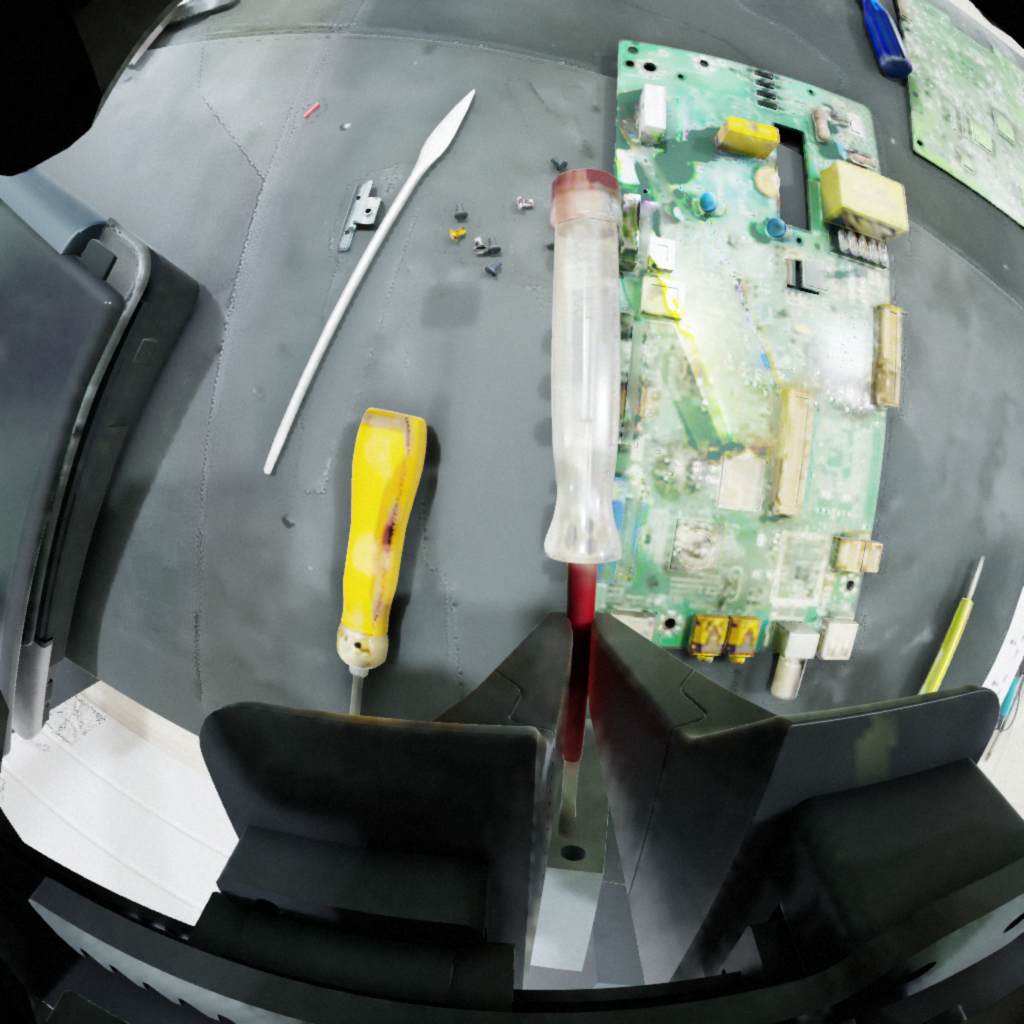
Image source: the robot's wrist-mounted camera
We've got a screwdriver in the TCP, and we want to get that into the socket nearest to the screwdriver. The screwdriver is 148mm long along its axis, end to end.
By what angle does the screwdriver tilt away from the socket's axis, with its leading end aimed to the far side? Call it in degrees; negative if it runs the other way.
-5

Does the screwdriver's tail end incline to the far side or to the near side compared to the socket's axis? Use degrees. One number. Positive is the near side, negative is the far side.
-5

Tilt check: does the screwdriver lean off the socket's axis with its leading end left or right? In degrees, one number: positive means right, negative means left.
+1

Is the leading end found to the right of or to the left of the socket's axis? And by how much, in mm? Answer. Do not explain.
Left, 2.2 mm

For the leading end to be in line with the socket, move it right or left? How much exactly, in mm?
Right, 2.2 mm

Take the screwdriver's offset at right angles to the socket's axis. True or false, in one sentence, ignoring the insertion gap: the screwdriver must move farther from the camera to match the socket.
False, it must not move farther from the camera.
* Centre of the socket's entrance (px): (572, 853)
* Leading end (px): (565, 837)
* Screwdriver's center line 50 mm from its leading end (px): (580, 638)
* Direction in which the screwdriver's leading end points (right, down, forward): [-0.03, 1.00, 0.05]
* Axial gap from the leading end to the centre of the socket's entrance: 1.8 mm
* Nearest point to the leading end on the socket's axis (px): (573, 847)
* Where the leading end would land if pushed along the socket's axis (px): (564, 842)
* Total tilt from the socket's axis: 5 degrees
